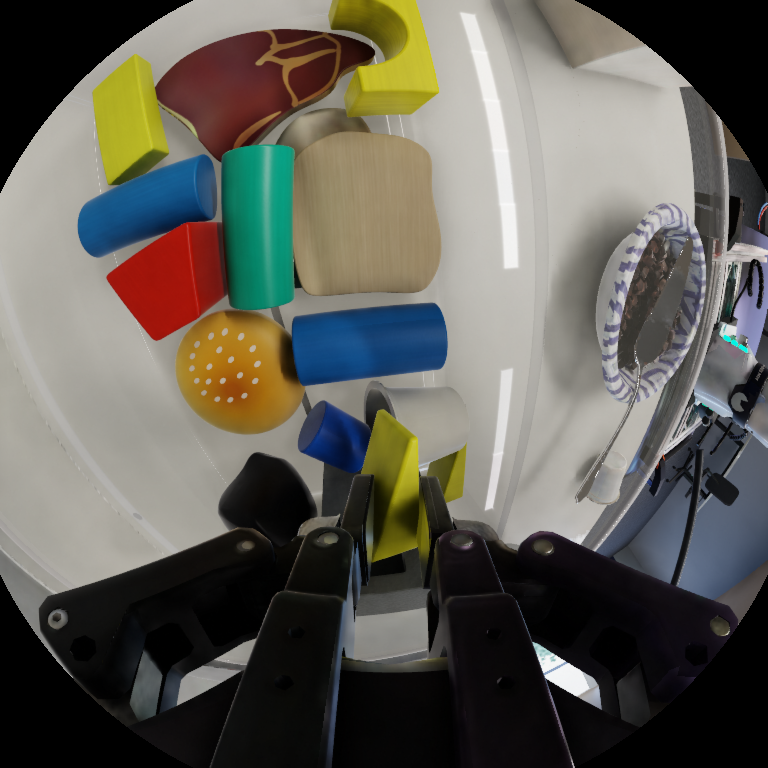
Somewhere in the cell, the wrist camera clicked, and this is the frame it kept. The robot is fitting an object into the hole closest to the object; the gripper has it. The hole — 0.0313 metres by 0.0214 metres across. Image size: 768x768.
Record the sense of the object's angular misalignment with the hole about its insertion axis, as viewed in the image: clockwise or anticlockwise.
anticlockwise
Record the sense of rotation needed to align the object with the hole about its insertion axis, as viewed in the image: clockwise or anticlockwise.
clockwise
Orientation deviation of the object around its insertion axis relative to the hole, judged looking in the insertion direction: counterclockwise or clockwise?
counterclockwise
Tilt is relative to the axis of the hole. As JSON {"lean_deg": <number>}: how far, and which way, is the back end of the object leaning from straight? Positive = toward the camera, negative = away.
{"lean_deg": -16}
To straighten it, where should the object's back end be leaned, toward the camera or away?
It should be leaned toward the camera.
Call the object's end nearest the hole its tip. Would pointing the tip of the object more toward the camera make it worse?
Yes
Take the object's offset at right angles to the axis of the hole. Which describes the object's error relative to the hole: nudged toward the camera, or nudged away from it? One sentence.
It's nudged toward the camera.
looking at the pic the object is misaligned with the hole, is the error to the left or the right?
to the right
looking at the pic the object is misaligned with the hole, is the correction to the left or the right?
to the left
